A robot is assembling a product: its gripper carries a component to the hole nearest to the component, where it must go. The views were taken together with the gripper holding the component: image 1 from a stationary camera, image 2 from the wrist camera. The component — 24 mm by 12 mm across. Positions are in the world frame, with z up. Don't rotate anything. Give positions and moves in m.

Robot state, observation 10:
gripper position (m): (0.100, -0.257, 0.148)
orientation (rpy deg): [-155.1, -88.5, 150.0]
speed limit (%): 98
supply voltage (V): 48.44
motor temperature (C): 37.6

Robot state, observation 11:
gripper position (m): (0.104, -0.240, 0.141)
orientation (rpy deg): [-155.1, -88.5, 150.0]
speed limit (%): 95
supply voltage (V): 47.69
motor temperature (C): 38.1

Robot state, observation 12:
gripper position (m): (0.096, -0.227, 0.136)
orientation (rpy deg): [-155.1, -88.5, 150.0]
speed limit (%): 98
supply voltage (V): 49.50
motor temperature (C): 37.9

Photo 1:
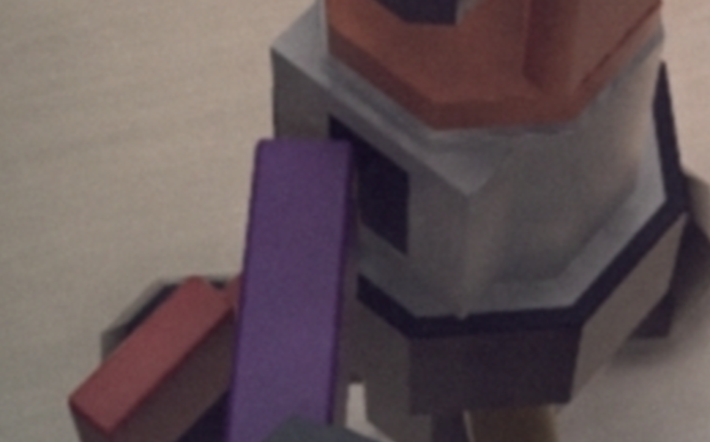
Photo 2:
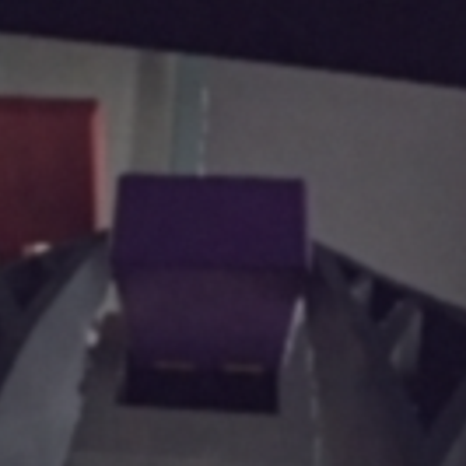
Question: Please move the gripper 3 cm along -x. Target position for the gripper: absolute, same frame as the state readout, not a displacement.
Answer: (0.066, -0.227, 0.136)
